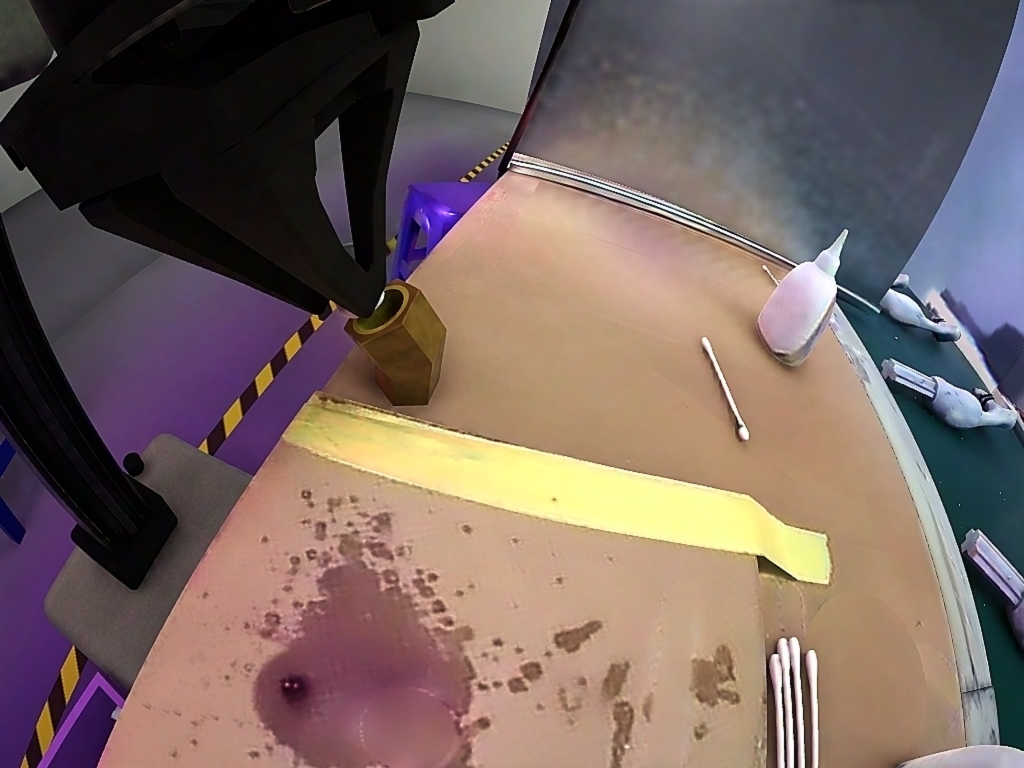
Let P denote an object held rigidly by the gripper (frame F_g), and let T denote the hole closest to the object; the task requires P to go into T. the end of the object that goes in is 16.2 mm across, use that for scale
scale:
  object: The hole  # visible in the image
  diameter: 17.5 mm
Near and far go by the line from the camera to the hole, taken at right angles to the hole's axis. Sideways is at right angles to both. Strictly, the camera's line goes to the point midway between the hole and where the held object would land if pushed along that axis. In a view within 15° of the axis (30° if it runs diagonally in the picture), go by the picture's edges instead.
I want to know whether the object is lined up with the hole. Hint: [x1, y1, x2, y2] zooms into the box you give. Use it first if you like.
[300, 260, 410, 370]
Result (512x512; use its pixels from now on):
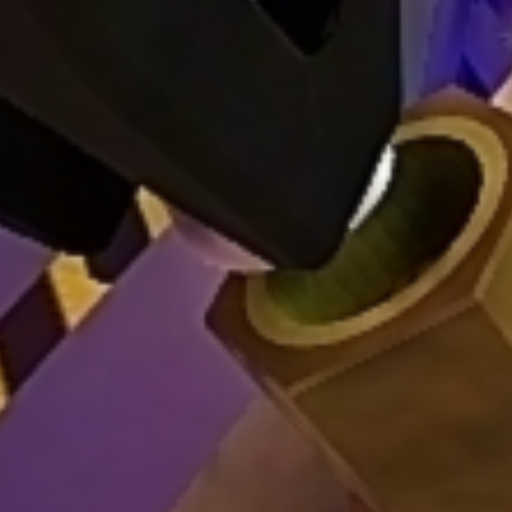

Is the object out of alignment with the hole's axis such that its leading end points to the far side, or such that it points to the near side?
Far side

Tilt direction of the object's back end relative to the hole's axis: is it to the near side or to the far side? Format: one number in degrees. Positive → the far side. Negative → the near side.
-8

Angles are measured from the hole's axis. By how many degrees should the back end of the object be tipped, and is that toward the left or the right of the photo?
10°, toward the left.

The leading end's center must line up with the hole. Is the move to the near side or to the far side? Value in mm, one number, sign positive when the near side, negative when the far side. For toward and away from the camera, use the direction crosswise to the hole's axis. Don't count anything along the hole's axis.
+3.8

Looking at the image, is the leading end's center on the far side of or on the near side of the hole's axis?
Far side
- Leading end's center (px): (286, 191)
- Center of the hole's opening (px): (372, 227)
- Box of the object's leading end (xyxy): [181, 115, 394, 274]
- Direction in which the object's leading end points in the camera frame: [0.11, 0.59, 0.80]
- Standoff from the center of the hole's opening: 4.4 mm
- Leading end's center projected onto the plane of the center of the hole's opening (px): (319, 234)
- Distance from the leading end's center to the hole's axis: 4.9 mm
